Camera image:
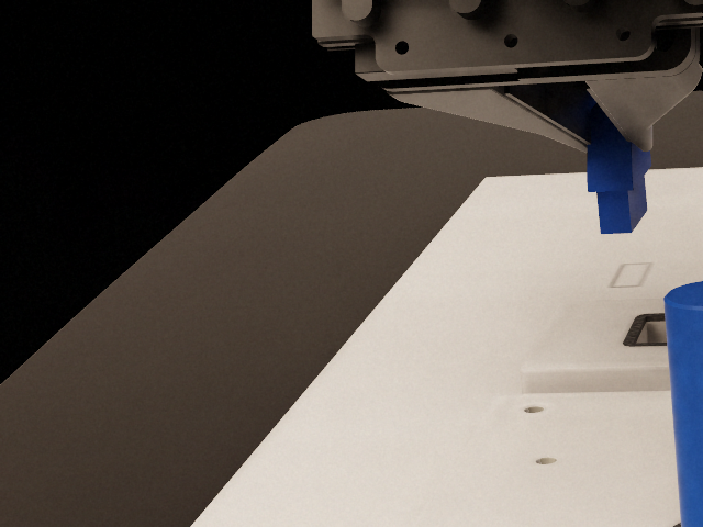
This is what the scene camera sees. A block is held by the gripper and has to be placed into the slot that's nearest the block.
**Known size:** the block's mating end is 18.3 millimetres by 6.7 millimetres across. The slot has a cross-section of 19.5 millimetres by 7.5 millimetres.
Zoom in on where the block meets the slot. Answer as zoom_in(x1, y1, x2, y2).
zoom_in(403, 90, 703, 390)
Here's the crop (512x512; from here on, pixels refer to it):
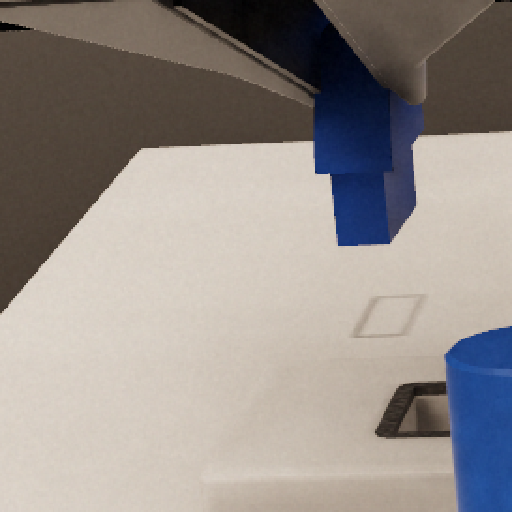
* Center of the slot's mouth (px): (432, 408)
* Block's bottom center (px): (377, 225)
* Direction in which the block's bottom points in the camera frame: [0.12, 0.96, 0.26]
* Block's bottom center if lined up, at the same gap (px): (419, 238)
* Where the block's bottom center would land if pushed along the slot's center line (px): (391, 392)
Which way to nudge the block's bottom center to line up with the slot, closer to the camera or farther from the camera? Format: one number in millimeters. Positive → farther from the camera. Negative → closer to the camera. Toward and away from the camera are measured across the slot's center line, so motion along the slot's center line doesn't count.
-8.4
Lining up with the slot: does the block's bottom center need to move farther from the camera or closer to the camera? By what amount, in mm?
Closer, 8.4 mm
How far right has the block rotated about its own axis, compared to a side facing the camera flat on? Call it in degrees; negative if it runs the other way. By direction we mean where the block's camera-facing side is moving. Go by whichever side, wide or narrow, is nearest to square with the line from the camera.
-13
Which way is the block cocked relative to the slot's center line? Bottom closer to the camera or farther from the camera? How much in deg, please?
Farther, 1 deg
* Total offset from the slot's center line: 9.8 mm
